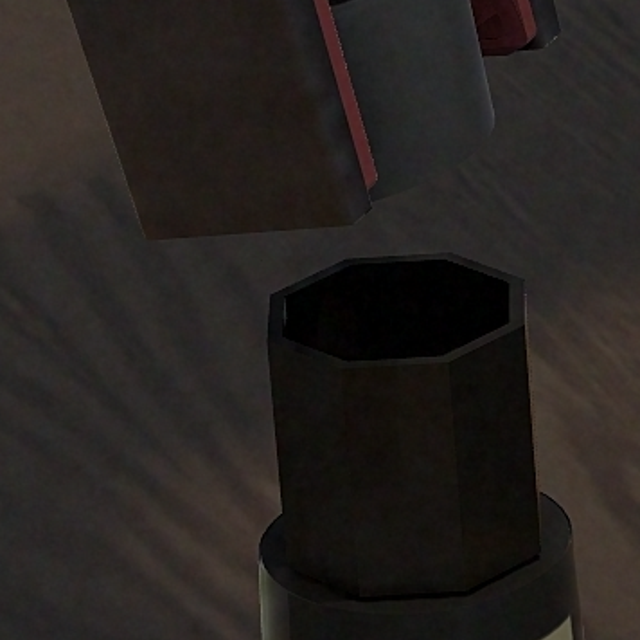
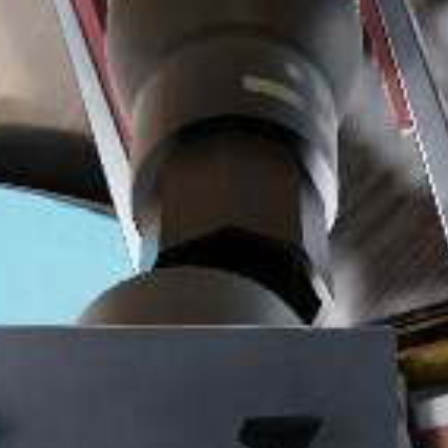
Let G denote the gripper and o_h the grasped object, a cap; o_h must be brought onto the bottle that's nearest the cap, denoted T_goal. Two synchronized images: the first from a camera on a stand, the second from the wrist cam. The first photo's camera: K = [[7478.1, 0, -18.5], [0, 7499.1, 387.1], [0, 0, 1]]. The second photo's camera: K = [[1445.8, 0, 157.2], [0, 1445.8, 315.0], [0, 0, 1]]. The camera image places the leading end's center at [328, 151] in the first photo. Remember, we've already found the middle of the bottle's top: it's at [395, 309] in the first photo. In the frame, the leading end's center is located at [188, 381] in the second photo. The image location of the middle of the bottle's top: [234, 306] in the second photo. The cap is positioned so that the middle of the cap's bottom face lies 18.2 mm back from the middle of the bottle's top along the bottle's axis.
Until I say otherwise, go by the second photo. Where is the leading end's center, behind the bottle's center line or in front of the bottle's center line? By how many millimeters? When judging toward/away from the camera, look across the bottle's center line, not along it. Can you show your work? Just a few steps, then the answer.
The second photo: leading end at [188, 381], bottle at [234, 306]
The first photo: leading end at [328, 151], bottle at [395, 309]
Let g be the gap along the axis, d the offset away from the second photo's camera, and s the offset to the right in the second photo
s ≈ -5.5 mm
In the second photo it looks 8.9 mm out along the axis: 0.61 g + 0.79 d + 0.02 s = 8.9
In the first photo it looks 14.9 mm out along the axis: 0.91 g - 0.21 d + 0.37 s = 14.9
Solving: g = 18.0 mm, d = -2.5 mm
Answer: in front, 2.5 mm
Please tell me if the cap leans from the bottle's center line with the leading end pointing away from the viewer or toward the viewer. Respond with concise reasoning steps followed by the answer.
If it were straight, the cap would be seen about 40° from end-on
It's seen about 33° from end-on
Its back end leans 40 - 33 = 7° toward the viewer, so its leading end points away from the viewer
Answer: away
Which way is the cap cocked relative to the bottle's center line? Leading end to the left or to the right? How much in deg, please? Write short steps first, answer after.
Leading end at [188, 381]
10 mm back along its center line: [185, 429]
If it were straight, that would be at [186, 439]
The difference has a component of 0.9 px to the left
At about 8.82 px/mm, that's 0.9 / 8.82 = 0.1 mm
Its back end leans asin(0.1 / 10) = 1° that way, so its leading end points to the right
Answer: right, 1 degree
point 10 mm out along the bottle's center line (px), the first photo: [387, 211]
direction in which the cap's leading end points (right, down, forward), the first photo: [0.22, 0.90, 0.36]
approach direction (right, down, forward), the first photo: [0.10, 0.90, 0.43]
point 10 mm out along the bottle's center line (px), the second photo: [234, 355]
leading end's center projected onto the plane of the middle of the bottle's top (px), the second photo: [191, 290]
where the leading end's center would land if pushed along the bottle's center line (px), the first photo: [344, 329]
